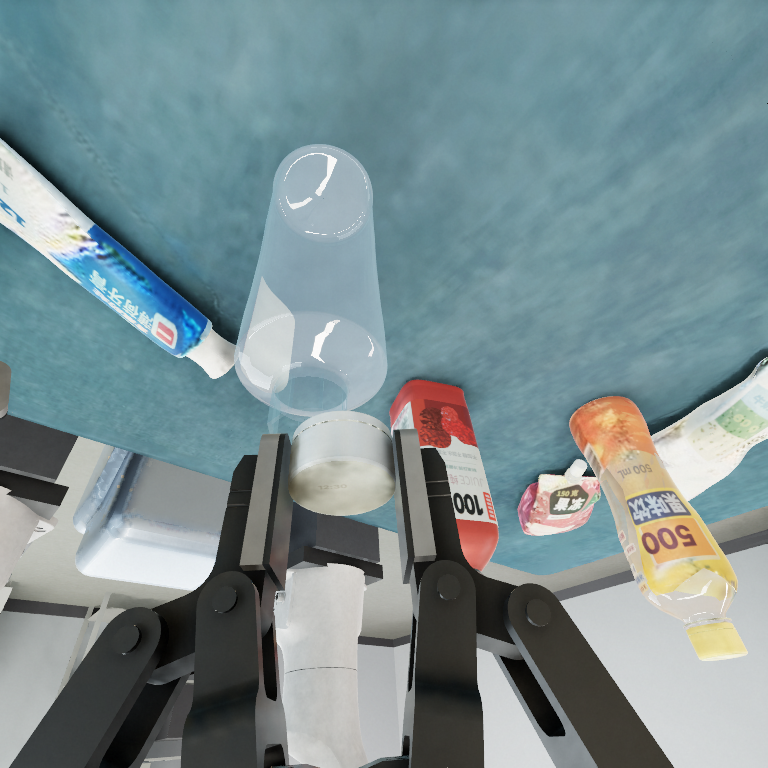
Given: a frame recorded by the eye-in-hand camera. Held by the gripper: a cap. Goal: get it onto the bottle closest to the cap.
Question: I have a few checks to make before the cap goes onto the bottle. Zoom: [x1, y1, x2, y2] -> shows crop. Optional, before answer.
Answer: [210, 330, 430, 550]
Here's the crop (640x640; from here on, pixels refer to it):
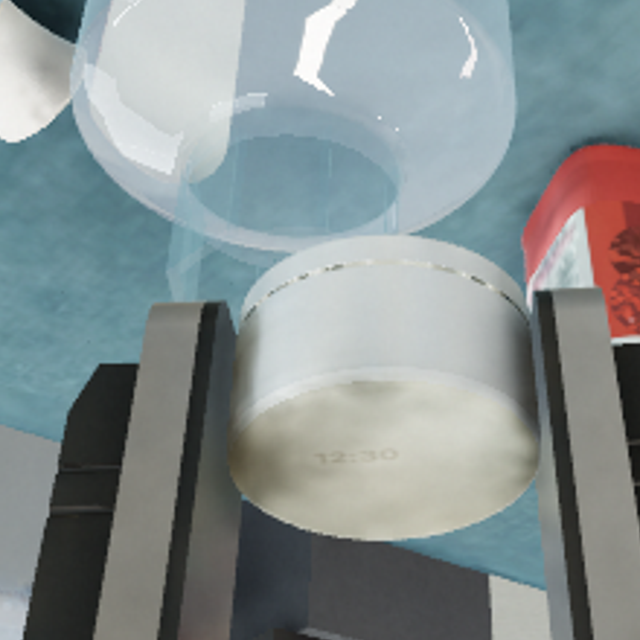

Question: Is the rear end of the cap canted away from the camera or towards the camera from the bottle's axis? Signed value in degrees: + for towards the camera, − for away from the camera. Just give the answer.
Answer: 2.8

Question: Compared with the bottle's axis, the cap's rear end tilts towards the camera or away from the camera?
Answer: Towards

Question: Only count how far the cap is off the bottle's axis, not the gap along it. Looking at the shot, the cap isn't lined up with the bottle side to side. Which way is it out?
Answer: Right

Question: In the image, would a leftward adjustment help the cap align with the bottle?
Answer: Yes

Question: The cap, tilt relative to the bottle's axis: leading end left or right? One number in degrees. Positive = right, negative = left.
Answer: 0.4

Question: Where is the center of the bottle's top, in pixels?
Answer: (286, 296)

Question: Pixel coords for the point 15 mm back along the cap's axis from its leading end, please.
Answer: (385, 447)

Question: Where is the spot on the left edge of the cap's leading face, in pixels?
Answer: (239, 322)

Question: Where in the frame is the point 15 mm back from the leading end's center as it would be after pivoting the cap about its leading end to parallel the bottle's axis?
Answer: (386, 451)

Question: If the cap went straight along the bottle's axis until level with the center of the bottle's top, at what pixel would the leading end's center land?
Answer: (387, 294)
